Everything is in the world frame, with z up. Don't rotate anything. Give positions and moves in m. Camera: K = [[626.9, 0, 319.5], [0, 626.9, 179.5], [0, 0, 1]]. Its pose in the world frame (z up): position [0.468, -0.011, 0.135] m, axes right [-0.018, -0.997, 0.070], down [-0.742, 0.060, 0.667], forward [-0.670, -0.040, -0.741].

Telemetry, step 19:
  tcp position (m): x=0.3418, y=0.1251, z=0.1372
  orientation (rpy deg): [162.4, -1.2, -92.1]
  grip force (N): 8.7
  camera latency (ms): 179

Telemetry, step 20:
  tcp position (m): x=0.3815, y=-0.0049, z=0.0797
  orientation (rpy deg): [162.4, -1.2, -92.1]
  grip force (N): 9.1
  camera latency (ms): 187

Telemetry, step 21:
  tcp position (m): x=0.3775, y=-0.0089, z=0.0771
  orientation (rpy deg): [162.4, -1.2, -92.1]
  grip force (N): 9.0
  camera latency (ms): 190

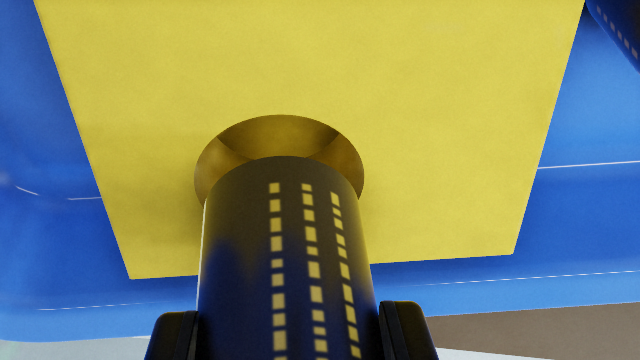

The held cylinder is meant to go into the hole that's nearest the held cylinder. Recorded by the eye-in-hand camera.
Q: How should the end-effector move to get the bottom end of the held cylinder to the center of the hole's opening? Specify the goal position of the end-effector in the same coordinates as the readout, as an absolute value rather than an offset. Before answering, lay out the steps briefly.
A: Now at x=0.3775, y=-0.0089, z=0.0771
Move by x=0.0032, y=0.0001, z=-0.0046
x: 0.3775 + 0.0032 = 0.3807
y: -0.0089 + 0.0001 = -0.0088
z: 0.0771 - 0.0046 = 0.0725
So: x=0.3807, y=-0.0088, z=0.0725
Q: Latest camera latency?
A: 190 ms
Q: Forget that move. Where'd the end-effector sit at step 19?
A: x=0.3418, y=0.1251, z=0.1372
